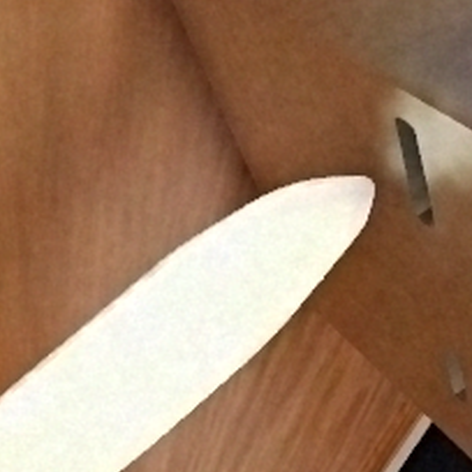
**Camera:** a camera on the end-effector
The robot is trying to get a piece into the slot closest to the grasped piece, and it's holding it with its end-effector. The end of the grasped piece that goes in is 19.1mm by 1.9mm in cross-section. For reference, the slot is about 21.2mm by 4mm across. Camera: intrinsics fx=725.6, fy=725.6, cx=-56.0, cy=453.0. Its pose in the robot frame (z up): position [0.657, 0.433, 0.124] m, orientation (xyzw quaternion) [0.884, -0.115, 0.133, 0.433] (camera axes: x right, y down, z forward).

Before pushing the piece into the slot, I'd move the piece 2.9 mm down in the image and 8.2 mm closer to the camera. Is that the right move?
Not yet. Roll the piece 21° clockwise, as seen from its rear end. Then make that move, and guide it straight in.
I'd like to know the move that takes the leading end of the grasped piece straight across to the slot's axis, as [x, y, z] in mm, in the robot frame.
[-2.8, 4.3, 7.0]
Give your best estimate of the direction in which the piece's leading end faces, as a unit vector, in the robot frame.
[0.85, 0.53, 0.00]
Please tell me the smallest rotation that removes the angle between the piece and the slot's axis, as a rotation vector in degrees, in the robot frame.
[0, 0, 0]
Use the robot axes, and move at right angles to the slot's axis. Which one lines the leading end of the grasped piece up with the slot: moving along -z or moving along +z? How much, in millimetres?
+z, 7.0 mm
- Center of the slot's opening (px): [416, 176]
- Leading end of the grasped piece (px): [372, 183]
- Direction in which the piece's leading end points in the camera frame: [0.75, -0.59, -0.31]
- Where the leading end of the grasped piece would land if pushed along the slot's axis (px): [384, 174]
